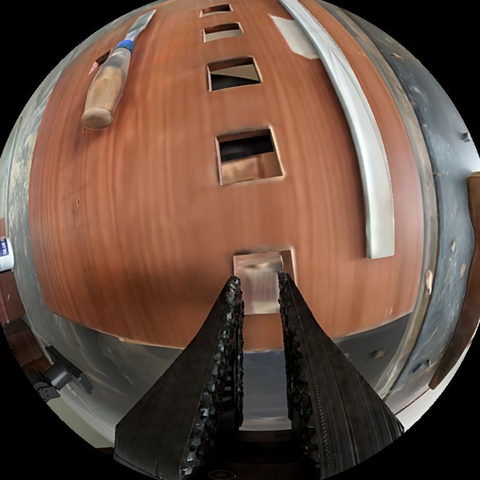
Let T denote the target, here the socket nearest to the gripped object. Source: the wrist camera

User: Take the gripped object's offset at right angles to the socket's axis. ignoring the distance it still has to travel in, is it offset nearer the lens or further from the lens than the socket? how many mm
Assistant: nearer the lens, 1.1 mm
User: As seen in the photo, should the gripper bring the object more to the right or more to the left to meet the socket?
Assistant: It should bring it more to the right.
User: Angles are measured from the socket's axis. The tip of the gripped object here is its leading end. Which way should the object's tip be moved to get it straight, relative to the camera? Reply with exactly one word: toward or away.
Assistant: away
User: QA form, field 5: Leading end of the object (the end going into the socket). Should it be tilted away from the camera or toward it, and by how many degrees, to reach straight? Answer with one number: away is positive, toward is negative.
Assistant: 17.5°
